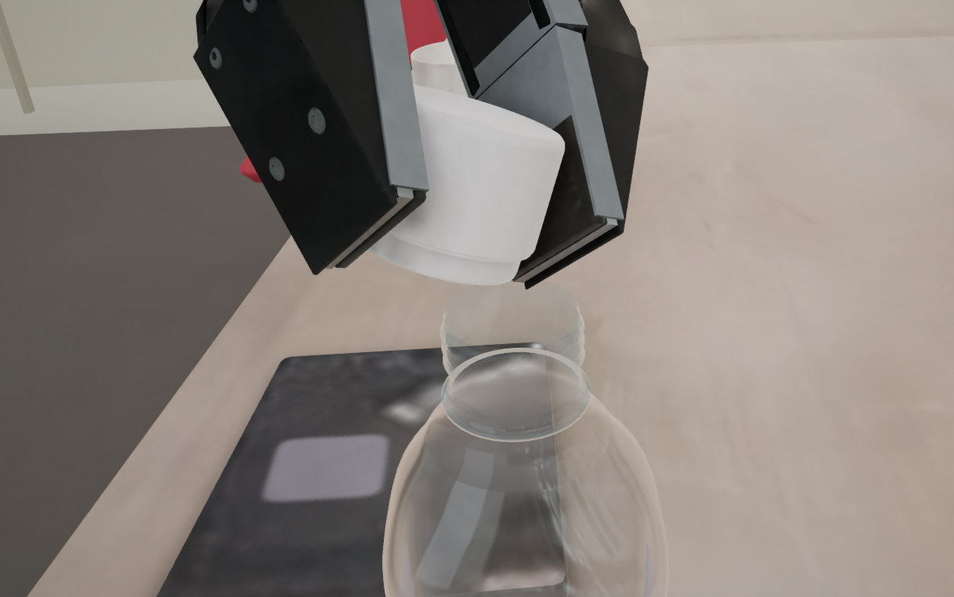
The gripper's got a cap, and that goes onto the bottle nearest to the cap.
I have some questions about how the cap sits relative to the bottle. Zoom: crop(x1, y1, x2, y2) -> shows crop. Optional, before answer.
crop(180, 0, 710, 530)
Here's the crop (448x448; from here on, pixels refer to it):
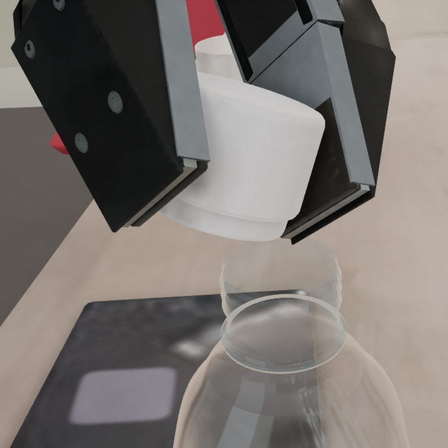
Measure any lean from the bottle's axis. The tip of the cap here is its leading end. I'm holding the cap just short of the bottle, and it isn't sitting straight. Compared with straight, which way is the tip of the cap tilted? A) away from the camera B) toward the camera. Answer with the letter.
B
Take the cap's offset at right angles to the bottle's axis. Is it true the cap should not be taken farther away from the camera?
No
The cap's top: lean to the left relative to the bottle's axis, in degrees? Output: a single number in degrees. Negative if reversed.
-20
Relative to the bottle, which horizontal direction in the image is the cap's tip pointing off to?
Left
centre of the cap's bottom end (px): (214, 211)
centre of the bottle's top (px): (280, 271)
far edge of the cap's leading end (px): (211, 191)
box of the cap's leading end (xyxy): [143, 185, 283, 242]
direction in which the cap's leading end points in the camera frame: [-0.28, 0.90, 0.32]
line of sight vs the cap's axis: 74 degrees
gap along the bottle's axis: 0.0183 m
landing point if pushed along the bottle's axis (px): (222, 288)
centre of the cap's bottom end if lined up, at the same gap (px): (275, 195)
